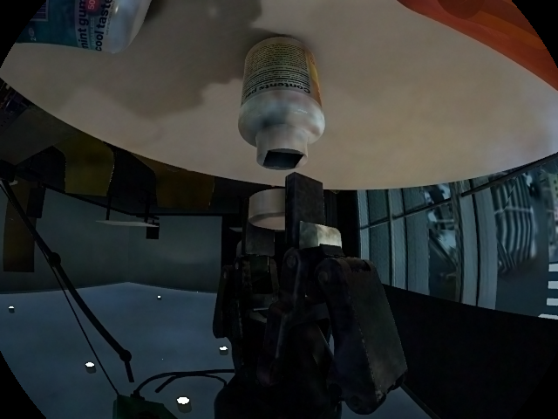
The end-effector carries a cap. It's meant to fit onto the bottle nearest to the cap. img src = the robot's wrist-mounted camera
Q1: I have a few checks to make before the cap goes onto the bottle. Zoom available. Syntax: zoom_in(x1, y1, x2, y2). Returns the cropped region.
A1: zoom_in(220, 120, 330, 230)
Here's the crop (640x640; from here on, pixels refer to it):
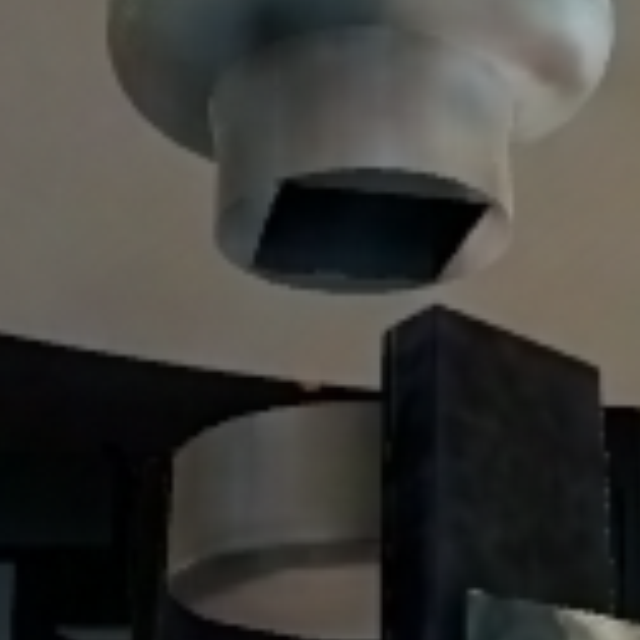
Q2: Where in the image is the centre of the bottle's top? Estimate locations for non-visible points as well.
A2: [363, 237]
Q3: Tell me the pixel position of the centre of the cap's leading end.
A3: [364, 478]
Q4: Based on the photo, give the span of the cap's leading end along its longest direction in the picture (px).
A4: 381
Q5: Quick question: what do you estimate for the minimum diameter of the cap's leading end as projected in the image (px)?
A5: 133
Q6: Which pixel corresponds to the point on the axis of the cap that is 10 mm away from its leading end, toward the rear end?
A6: [362, 572]
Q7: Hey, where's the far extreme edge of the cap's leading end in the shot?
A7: [364, 536]
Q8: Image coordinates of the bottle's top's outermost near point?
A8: [362, 166]
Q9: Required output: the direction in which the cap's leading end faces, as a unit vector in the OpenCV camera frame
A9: [0.02, -0.95, 0.31]
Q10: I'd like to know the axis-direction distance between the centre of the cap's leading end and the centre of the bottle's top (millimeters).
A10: 23.8
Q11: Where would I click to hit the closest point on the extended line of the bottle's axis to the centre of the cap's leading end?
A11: [367, 460]
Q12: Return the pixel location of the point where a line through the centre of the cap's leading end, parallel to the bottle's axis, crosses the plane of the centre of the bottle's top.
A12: [360, 265]
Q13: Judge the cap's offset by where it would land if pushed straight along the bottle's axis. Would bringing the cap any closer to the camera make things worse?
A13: No
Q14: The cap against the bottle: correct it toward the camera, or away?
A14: toward the camera
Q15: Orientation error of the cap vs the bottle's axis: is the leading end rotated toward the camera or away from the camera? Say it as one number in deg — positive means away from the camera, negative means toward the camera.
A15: +6
